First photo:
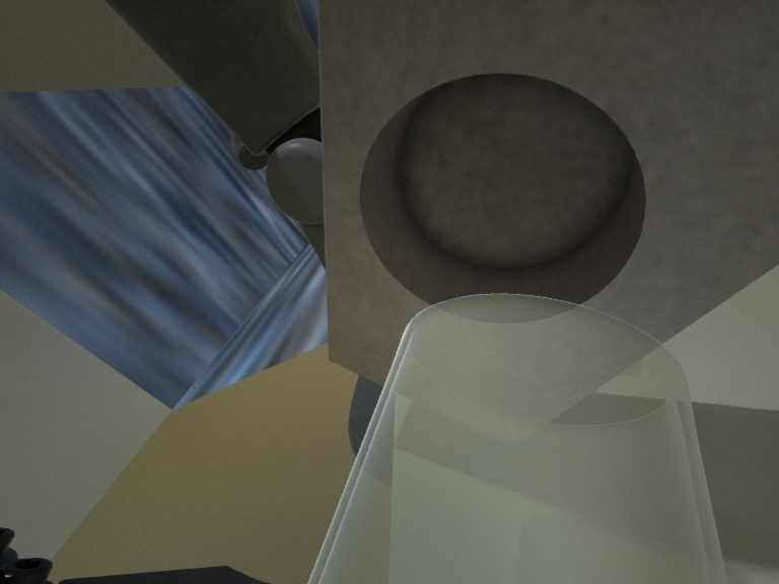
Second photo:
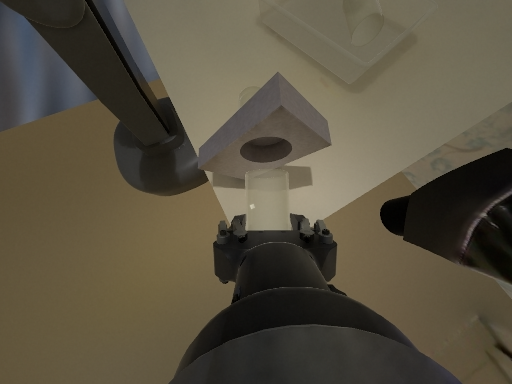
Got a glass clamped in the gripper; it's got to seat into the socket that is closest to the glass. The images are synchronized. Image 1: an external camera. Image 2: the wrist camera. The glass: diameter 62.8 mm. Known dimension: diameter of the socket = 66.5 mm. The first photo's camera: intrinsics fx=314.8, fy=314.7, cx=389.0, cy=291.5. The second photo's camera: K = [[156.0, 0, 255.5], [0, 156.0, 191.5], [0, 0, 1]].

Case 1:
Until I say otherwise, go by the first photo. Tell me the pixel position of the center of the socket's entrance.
(477, 230)

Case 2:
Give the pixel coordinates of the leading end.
(520, 372)

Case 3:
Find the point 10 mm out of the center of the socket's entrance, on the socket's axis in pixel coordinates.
(467, 253)

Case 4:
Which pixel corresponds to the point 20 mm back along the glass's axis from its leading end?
(510, 453)

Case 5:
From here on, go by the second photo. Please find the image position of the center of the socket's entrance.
(265, 151)

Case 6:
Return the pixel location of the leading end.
(266, 174)

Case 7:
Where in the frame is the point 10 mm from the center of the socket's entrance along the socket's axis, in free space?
(266, 158)

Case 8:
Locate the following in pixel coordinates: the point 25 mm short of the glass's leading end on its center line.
(266, 190)

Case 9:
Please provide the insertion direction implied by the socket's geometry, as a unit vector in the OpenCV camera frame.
[-0.04, -0.97, 0.24]

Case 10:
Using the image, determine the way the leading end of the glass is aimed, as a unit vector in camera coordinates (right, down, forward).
[-0.02, -0.99, 0.11]

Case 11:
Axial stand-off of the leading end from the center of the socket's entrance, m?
0.0183 m

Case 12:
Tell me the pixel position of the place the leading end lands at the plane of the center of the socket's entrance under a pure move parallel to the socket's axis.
(265, 162)

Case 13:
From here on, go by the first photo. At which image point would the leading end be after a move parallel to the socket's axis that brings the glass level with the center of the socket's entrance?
(528, 321)

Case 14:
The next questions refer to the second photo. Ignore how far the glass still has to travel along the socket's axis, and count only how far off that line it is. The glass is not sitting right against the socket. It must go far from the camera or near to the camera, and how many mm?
Near to the camera, by 33.2 mm.

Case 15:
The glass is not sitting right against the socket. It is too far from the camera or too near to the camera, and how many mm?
Too far from the camera, by 33.2 mm.

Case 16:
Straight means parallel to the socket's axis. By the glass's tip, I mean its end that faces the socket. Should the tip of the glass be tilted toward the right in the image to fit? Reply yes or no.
no

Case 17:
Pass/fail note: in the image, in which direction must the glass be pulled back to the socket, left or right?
Right

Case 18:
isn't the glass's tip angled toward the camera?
yes
